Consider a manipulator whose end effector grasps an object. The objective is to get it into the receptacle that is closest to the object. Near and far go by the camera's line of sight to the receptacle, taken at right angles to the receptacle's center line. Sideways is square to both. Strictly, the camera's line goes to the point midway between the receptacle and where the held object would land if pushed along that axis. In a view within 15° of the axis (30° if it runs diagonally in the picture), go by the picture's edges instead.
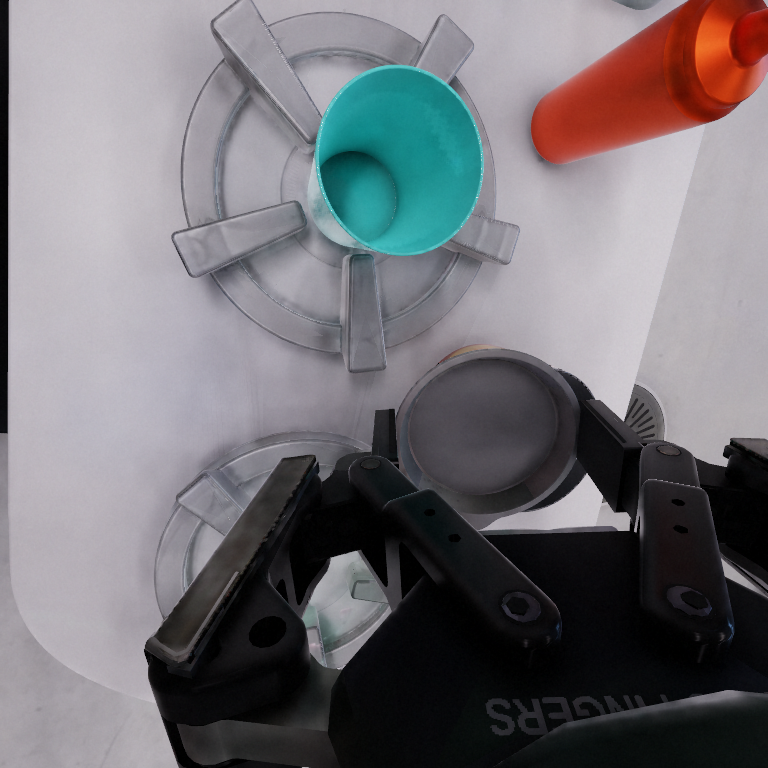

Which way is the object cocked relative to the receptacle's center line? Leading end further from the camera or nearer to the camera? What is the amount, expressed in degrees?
8.3° further

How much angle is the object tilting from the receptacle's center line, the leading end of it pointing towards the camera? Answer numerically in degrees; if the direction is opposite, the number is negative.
-8.3

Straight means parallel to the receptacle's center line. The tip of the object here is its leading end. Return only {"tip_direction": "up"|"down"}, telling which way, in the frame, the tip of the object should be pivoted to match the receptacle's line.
{"tip_direction": "down"}

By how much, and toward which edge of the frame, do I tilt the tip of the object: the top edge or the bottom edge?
13.6° toward the bottom edge

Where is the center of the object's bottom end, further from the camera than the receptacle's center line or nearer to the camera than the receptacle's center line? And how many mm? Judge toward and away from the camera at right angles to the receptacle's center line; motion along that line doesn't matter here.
31.3 mm nearer

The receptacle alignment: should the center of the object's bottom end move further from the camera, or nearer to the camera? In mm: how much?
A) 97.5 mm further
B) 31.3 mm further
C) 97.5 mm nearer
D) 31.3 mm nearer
B

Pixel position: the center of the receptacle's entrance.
(535, 442)

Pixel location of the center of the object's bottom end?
(481, 429)

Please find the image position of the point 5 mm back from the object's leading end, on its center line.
(484, 435)

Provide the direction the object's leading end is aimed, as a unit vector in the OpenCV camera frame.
[-0.01, -0.35, 0.94]

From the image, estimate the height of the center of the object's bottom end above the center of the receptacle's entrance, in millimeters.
10.2

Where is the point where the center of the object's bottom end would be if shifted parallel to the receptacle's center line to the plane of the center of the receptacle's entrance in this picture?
(470, 420)
